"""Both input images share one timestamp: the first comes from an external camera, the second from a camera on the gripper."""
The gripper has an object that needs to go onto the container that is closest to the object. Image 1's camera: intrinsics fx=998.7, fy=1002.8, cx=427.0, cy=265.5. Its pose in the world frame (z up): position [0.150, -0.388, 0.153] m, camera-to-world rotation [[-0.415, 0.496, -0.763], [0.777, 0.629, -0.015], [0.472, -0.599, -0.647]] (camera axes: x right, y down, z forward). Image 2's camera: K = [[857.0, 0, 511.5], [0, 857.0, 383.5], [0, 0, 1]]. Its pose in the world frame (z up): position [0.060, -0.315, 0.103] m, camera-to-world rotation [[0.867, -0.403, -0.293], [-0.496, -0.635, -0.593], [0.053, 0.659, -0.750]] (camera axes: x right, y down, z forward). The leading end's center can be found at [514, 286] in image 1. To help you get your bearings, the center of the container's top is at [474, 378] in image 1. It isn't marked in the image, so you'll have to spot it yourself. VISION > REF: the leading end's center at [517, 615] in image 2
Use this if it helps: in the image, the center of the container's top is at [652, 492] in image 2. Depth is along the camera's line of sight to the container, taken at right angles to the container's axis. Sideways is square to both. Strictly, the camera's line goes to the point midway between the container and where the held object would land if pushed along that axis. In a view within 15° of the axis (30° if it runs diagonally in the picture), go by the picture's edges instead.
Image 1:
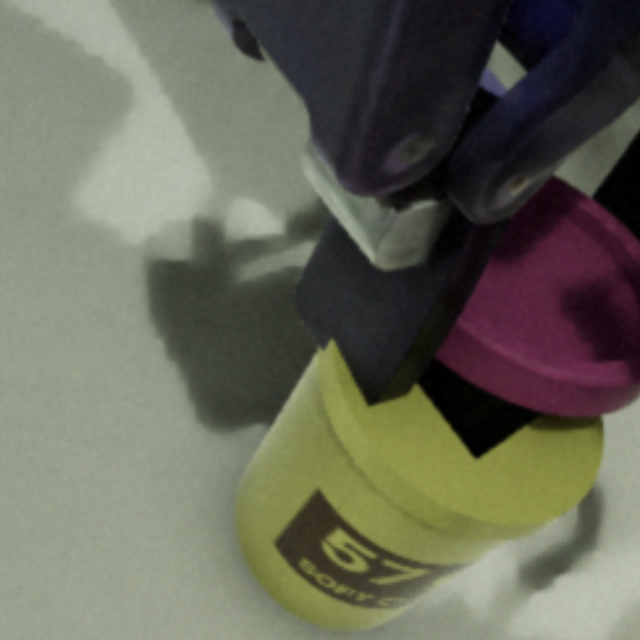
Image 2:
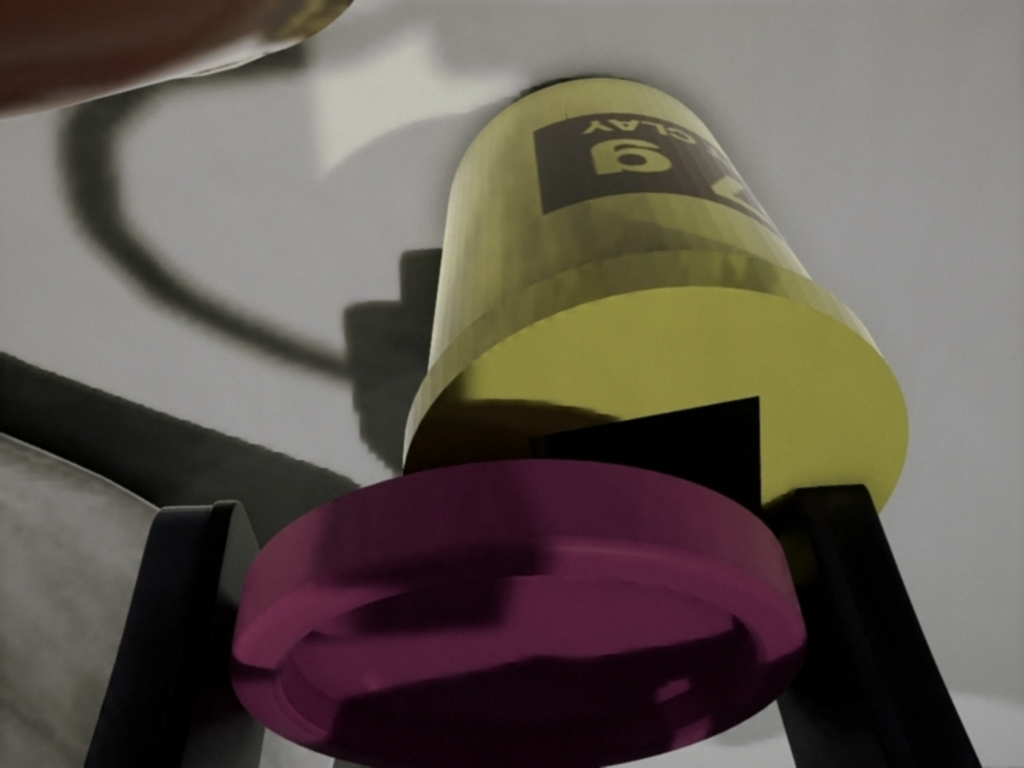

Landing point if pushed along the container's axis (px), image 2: [514, 571]
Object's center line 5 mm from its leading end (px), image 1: [529, 263]
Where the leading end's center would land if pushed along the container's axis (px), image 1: [498, 304]
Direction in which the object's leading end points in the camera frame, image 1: [-0.41, 0.70, 0.58]

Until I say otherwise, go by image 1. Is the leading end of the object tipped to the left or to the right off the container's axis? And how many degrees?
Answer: Right, 7°

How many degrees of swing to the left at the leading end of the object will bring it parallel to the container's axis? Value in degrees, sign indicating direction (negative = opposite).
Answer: 7

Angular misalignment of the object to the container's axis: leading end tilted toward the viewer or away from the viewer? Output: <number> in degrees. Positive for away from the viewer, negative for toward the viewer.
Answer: -4

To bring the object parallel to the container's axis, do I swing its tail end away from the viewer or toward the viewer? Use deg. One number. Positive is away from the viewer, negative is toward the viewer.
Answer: -4
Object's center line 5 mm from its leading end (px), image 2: [519, 666]

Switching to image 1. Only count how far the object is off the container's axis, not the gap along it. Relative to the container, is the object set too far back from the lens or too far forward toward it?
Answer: Too far back from the lens, 16 mm.

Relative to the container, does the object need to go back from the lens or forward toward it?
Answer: Forward toward the lens, 16 mm.
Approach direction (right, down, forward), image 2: [-0.05, -0.66, 0.75]

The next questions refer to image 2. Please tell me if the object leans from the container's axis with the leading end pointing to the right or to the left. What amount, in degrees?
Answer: Right, 1°
